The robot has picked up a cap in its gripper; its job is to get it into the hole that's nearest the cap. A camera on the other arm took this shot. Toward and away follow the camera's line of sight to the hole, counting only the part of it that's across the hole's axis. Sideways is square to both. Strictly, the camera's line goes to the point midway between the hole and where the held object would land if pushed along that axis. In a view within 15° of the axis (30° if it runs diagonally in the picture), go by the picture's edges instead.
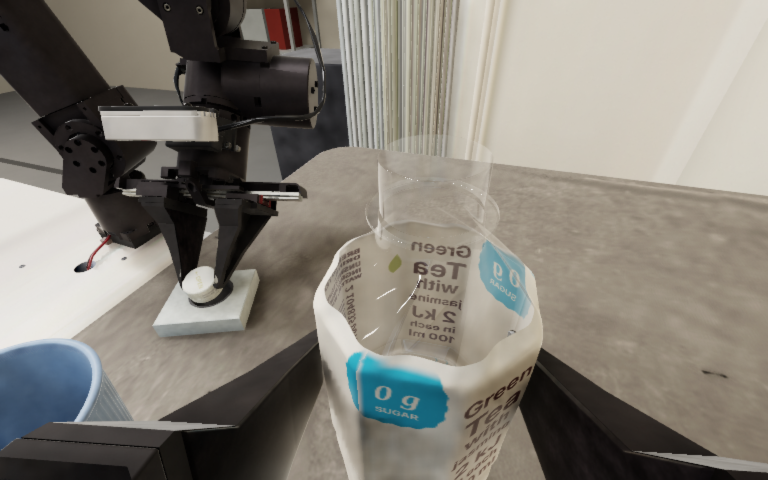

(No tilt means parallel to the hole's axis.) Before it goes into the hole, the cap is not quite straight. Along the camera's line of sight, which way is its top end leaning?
Toward the camera
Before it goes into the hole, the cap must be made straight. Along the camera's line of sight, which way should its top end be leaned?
Away from the camera
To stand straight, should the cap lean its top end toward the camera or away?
away
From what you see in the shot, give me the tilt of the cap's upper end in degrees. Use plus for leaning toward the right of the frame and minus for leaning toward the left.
-9°
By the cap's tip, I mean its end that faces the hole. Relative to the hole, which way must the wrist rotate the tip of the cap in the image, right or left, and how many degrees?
Left, 9 degrees
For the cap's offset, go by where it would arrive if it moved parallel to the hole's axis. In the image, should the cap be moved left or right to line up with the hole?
Right
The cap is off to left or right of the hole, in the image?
Left
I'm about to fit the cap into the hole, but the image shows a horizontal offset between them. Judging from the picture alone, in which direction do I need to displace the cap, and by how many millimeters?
Right, 2.1 mm.
